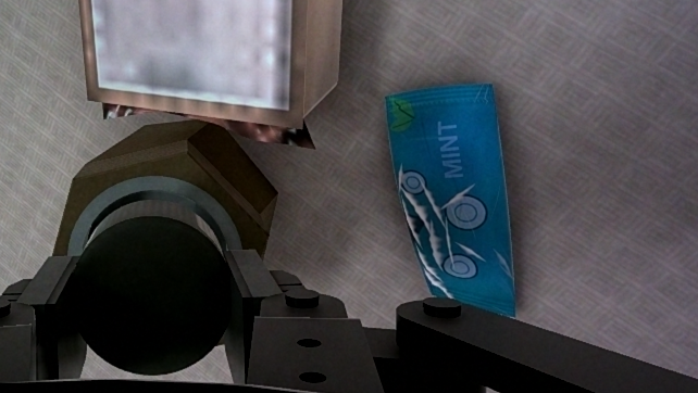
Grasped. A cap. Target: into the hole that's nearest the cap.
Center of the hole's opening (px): (154, 262)
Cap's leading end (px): (153, 268)
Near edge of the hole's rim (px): (164, 190)
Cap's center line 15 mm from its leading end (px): (152, 286)
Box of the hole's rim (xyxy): [81, 190, 229, 332]
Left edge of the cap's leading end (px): (83, 258)
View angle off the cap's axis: 13.8 deg
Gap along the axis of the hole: 15.2 mm
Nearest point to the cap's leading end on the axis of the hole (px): (151, 283)
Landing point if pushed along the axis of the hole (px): (156, 248)
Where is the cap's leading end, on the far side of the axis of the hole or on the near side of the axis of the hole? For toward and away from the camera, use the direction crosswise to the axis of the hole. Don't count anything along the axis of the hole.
Near side
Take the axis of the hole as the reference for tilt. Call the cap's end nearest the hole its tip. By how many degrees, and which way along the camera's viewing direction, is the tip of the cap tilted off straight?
4.1° away from the camera
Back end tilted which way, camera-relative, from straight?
Toward the camera.
